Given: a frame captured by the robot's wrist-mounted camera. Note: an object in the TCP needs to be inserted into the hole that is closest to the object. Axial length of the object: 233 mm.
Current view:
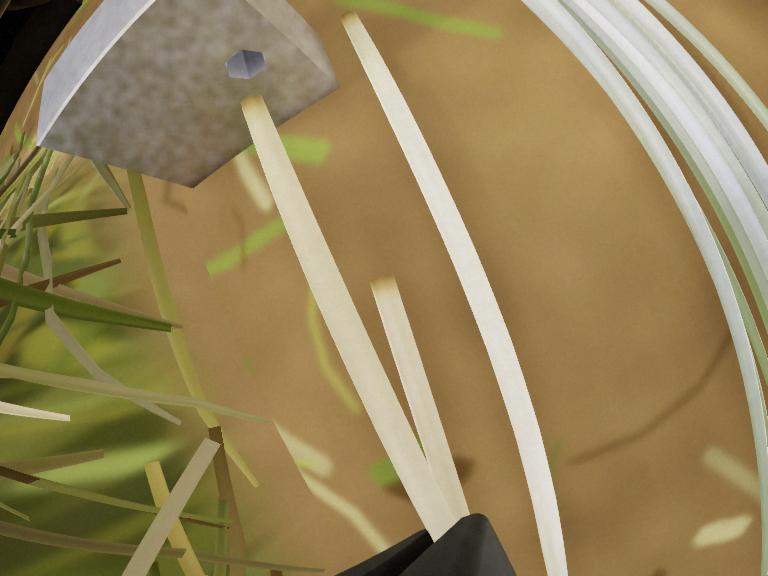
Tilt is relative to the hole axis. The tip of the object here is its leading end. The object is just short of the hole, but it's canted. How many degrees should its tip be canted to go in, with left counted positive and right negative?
-6°
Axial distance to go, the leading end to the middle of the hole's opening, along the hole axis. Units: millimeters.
11 mm
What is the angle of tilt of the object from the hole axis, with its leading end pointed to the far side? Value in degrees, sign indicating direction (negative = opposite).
-1
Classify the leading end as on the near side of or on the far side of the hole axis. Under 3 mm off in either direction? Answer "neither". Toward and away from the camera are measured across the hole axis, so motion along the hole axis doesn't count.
neither
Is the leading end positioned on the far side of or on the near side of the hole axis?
Near side
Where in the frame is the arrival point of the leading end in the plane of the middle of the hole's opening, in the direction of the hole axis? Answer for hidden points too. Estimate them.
(240, 58)
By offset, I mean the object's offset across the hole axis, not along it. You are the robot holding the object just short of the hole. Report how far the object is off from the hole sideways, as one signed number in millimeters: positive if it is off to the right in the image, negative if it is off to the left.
-1 mm
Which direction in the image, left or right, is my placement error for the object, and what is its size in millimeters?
Left, 1 mm
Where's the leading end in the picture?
(251, 102)
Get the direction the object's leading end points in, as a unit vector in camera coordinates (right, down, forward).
[-0.44, -0.89, 0.11]
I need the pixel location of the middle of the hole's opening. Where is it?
(246, 64)
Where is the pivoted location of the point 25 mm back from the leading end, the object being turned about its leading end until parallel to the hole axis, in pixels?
(289, 234)
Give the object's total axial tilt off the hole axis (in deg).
6
